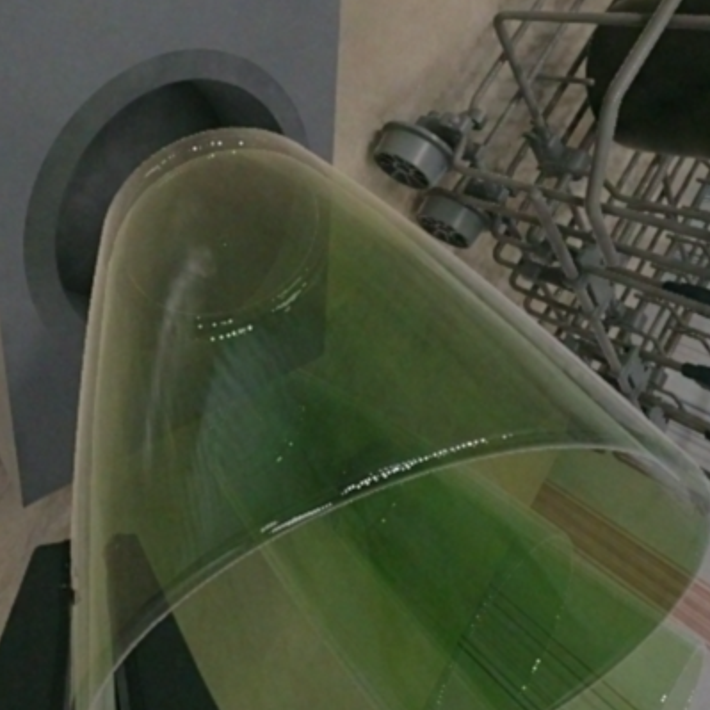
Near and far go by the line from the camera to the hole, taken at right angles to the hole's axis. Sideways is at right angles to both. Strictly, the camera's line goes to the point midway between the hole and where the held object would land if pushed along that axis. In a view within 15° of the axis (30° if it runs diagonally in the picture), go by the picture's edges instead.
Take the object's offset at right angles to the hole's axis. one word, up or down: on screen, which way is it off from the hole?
up
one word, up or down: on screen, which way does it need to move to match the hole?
down
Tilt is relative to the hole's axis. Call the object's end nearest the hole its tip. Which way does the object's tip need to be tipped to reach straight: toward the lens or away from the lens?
Toward the lens, by 10°.
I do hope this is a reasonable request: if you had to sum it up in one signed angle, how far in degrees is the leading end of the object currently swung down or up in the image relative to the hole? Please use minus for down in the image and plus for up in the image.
+21°
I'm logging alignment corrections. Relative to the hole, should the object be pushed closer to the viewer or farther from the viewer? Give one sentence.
It should be pushed closer to the viewer.
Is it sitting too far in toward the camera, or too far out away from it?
Too far out away from it
